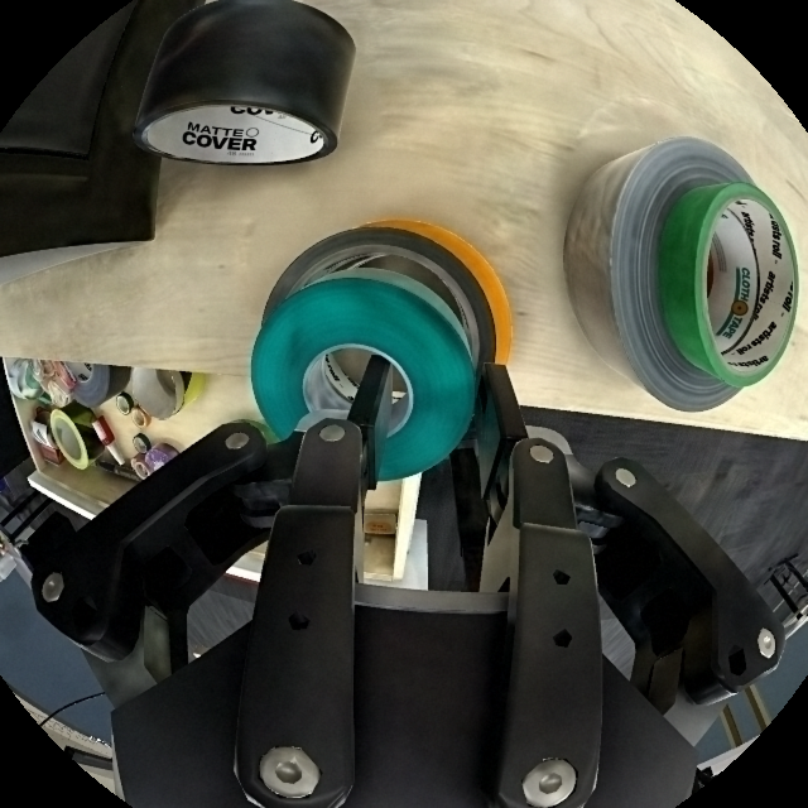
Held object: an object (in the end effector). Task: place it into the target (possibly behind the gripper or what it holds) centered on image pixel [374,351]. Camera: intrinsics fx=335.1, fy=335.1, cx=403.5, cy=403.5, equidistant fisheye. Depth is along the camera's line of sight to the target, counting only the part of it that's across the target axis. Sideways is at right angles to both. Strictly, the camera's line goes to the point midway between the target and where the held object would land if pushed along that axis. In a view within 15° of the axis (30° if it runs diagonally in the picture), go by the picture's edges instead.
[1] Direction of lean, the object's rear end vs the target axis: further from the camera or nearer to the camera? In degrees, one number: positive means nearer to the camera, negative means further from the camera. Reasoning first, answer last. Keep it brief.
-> If it were straight, the object would be seen about 19° from end-on
It's seen about 28° from end-on
Its rear end leans 28 - 19 = 9° further from the camera, so its leading end points nearer to the camera
So: -9
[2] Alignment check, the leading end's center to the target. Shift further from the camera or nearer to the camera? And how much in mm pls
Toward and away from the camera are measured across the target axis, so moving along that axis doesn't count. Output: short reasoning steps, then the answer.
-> Leading end at [368, 369], target at [374, 351]
Gap along the axis ≈ 10.8 mm
Pushed straight in, it lands at [372, 361]
Its miss has a component of 9.3 px further from the camera
Scale that way ≈ 2.48 px/mm
Offset = 9.3 / 2.48 = 3.8 mm
So: Nearer, 3.8 mm
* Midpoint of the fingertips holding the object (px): [433, 386]
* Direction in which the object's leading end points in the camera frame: [0.09, -0.52, 0.85]
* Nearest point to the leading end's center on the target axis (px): [370, 359]
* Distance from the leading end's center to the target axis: 3.8 mm
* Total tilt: 8 degrees
